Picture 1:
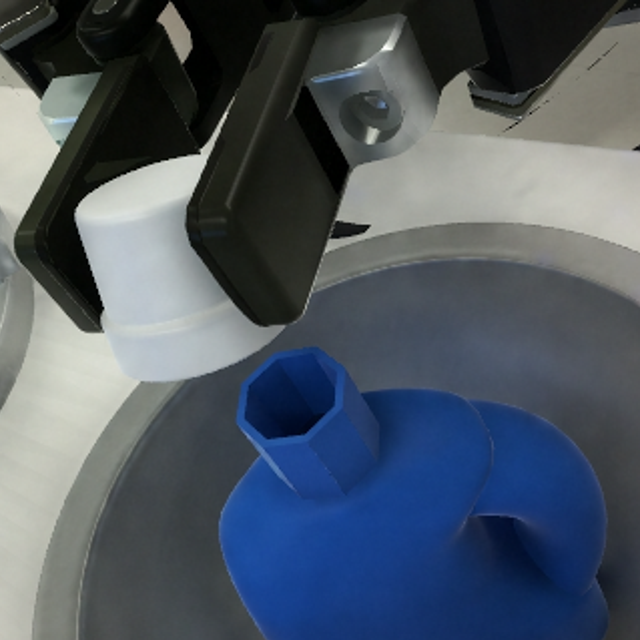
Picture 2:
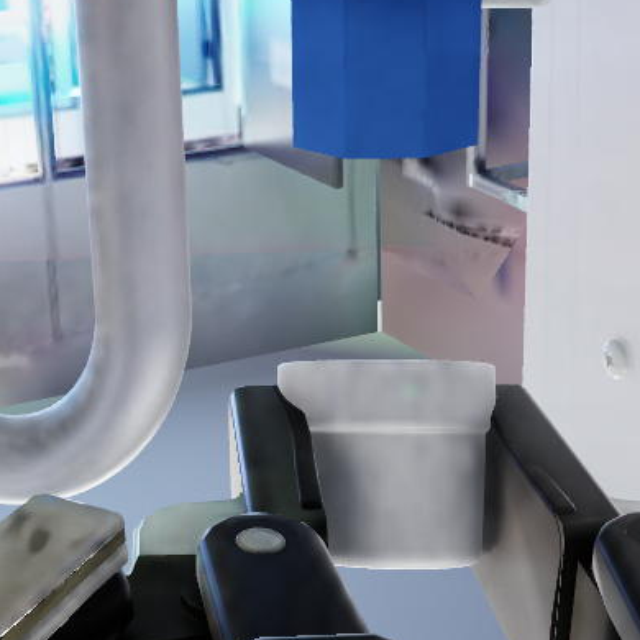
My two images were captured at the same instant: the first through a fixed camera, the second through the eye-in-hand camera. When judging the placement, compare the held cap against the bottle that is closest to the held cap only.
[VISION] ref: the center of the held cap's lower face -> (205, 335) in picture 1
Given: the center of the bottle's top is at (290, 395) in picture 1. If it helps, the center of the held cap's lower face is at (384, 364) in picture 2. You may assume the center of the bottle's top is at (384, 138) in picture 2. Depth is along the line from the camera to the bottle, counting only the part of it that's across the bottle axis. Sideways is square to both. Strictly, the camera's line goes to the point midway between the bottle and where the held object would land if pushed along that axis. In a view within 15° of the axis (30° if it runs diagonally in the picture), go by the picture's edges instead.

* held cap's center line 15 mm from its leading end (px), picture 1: (170, 238)
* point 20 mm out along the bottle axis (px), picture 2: (385, 314)
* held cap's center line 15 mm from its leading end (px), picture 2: (386, 492)
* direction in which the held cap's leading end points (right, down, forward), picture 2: [0.01, -0.99, 0.12]
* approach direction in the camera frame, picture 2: [-0.07, -0.95, -0.30]
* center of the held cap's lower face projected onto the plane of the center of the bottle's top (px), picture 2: (383, 119)
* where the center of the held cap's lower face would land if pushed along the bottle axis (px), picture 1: (283, 443)
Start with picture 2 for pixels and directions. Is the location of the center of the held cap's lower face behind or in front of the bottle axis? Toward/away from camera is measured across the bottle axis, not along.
behind
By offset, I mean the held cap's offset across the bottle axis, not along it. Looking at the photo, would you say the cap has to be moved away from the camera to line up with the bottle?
No
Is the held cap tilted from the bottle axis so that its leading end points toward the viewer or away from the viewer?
away
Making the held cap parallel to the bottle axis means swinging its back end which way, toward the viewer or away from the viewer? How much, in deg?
25° away
